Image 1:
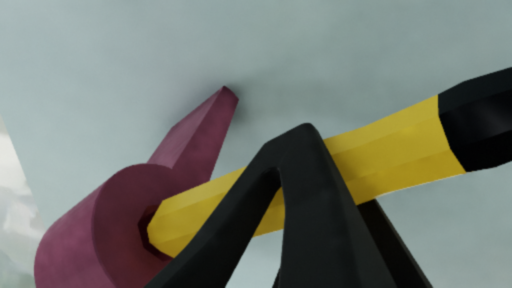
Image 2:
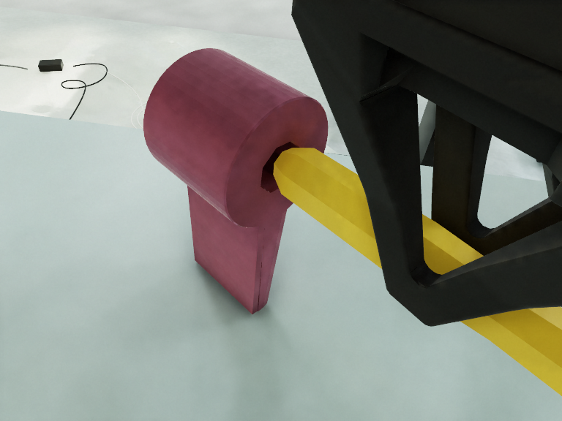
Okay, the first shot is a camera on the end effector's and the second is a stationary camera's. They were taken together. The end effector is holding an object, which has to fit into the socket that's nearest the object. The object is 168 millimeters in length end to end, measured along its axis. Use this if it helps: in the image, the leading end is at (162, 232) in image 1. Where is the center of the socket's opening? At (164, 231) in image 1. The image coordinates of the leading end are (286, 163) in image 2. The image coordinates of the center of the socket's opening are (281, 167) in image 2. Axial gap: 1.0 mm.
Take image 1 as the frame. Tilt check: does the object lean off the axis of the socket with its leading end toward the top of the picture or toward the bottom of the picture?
Up
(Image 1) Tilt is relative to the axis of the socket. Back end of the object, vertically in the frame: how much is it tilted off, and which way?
7°, down
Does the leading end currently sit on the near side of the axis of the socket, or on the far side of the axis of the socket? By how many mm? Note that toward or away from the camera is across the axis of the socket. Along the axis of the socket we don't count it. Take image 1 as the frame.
1.9 mm to the near side
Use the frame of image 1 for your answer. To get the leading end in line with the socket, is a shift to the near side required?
No
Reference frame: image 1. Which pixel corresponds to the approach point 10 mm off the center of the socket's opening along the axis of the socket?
(182, 221)
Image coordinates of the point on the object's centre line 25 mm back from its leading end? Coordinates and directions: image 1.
(213, 215)
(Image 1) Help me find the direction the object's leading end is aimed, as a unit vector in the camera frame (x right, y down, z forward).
[-0.73, 0.33, 0.61]
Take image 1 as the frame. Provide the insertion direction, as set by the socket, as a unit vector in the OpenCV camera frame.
[-0.68, 0.43, 0.59]
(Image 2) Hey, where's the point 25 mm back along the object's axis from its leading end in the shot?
(339, 200)
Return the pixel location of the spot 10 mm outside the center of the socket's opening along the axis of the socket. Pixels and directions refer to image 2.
(302, 181)
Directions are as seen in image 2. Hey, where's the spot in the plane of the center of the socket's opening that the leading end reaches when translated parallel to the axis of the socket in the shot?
(283, 162)
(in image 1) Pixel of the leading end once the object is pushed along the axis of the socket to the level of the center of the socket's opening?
(160, 233)
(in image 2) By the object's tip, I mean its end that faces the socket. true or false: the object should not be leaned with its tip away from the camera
true
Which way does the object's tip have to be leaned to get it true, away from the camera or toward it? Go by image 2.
Toward
